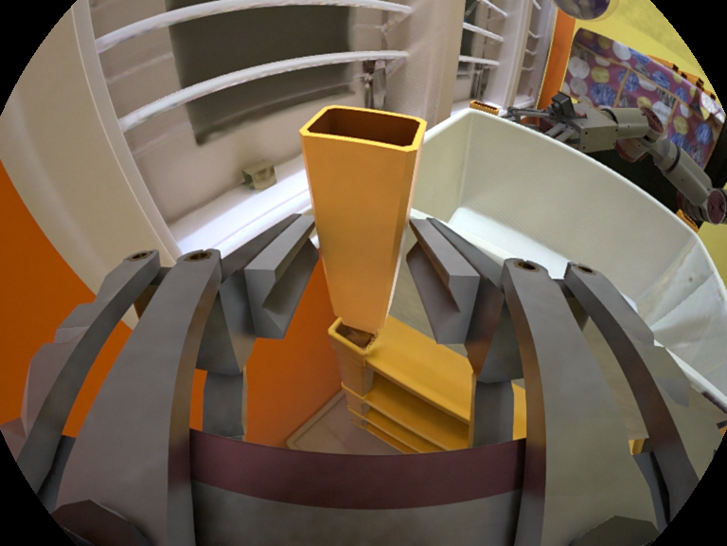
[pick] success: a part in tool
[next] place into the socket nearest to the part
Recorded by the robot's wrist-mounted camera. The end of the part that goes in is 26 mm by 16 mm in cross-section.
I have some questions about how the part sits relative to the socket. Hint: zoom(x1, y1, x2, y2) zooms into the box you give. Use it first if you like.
zoom(270, 230, 490, 450)
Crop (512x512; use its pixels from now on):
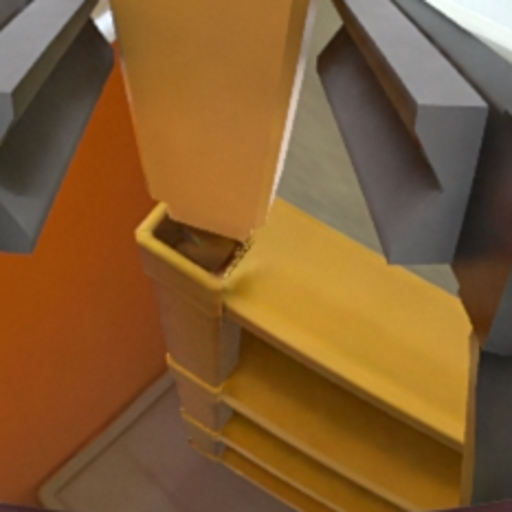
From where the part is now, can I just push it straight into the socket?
Not yet. Tilt the part's upper end 7.1° farther from the camera, pivoting on its leading end. Roll it 16.7° clockwise, as seen from its upper end. Shift the part 6.8 mm left and 4.4 mm farther from the camera. Then guide it straight in.
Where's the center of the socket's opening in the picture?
(194, 236)
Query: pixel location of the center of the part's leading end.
(214, 206)
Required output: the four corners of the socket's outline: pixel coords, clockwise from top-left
(177, 199), (241, 238), (212, 276), (148, 234)
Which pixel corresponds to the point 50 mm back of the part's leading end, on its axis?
(216, 123)
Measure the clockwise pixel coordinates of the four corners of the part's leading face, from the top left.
(183, 171), (263, 195), (248, 243), (165, 217)
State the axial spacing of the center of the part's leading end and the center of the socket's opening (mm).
28.3 mm
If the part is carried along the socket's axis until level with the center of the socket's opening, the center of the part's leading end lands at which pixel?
(214, 247)
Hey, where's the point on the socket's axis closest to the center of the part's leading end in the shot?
(192, 194)
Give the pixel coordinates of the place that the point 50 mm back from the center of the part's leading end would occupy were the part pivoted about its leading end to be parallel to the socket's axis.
(215, 102)
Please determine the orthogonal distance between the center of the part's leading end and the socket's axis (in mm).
8.1 mm
